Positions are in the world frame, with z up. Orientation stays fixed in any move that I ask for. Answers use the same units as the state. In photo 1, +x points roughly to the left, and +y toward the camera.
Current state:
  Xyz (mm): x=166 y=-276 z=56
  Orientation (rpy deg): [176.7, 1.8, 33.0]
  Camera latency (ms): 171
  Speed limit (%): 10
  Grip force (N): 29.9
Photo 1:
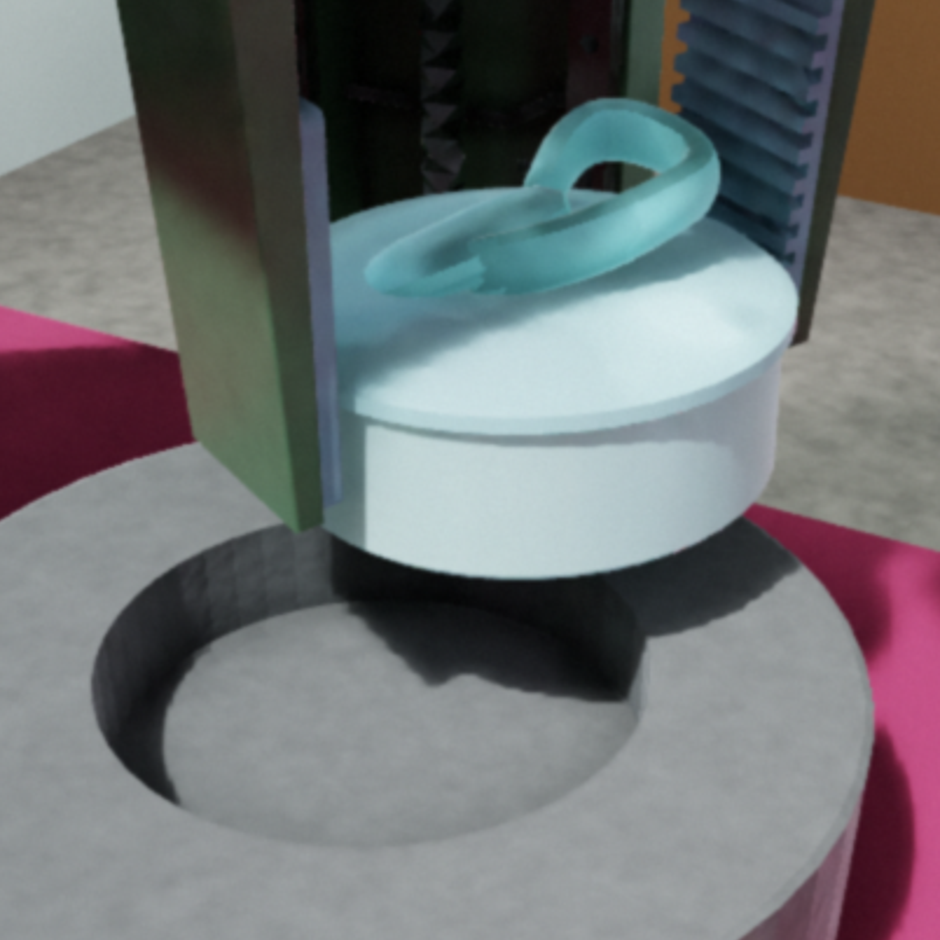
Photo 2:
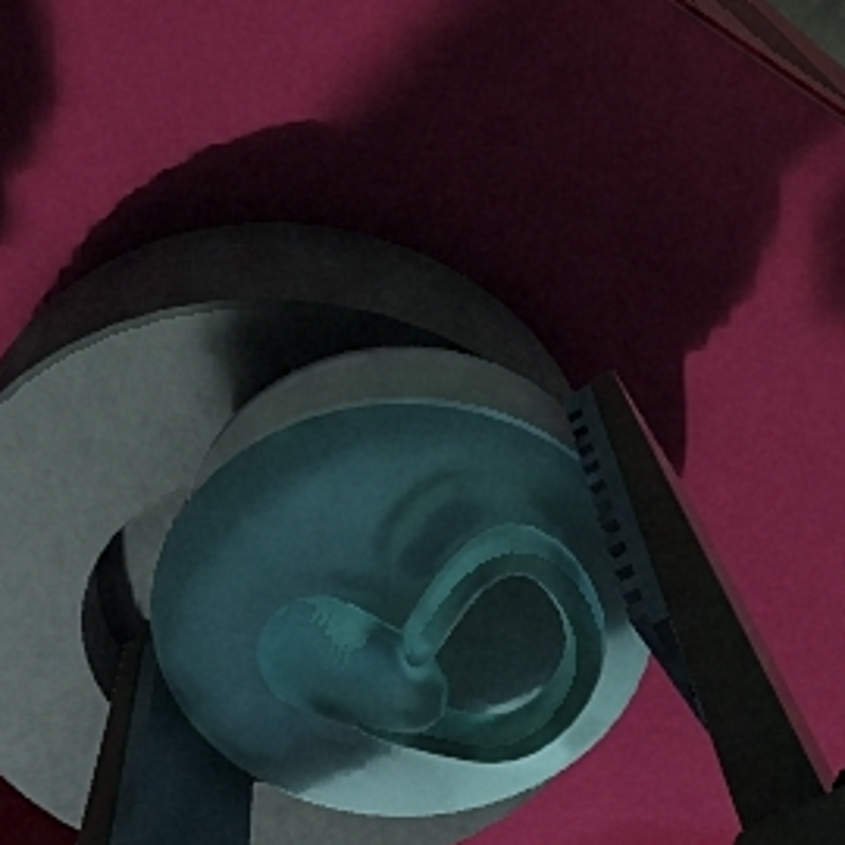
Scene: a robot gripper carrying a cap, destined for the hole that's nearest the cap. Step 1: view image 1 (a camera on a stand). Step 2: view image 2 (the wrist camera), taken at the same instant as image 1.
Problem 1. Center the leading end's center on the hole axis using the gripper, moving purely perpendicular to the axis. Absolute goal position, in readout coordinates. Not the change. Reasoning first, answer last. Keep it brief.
Now at x=166 y=-276 z=56
Move by x=20 y=27 z=0
x: 166 + 20 = 186
y: -276 + 27 = -249
z: 56 + 0 = 56
Final answer: x=186 y=-249 z=56
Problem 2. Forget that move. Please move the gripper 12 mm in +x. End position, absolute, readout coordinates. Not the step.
x=178 y=-276 z=56
